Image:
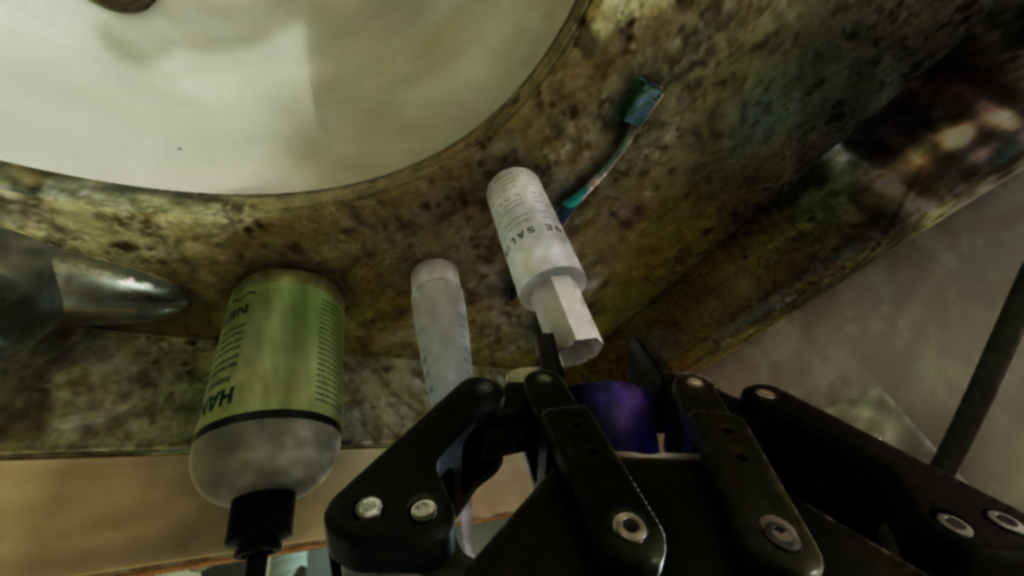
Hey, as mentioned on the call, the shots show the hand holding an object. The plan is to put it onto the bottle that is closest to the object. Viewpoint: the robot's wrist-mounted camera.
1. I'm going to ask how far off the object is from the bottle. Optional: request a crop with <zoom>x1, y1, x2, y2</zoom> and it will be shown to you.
<zoom>490, 290, 680, 480</zoom>
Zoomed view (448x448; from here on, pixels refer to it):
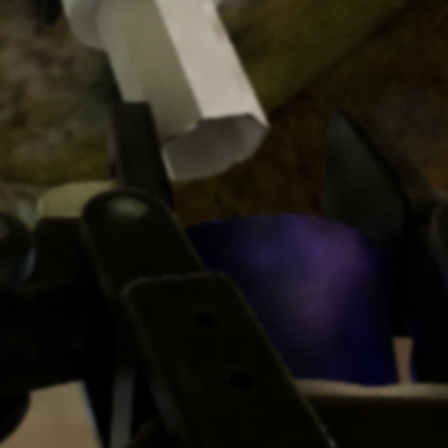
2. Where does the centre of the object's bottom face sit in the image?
(261, 258)
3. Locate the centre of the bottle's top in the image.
(209, 148)
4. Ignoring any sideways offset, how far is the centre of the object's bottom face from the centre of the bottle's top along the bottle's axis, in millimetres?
26.7 mm
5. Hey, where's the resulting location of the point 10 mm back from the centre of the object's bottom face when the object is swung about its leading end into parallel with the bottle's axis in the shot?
(286, 319)
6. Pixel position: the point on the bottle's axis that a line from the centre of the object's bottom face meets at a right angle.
(263, 284)
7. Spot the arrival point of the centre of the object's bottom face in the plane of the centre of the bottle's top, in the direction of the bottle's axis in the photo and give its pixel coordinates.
(203, 117)
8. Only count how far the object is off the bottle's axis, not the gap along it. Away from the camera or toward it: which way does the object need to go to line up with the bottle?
away
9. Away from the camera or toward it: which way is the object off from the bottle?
toward
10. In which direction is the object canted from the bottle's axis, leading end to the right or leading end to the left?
right
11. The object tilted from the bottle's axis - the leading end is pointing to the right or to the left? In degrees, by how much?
15.7° right
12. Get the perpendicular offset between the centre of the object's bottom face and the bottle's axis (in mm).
12.5
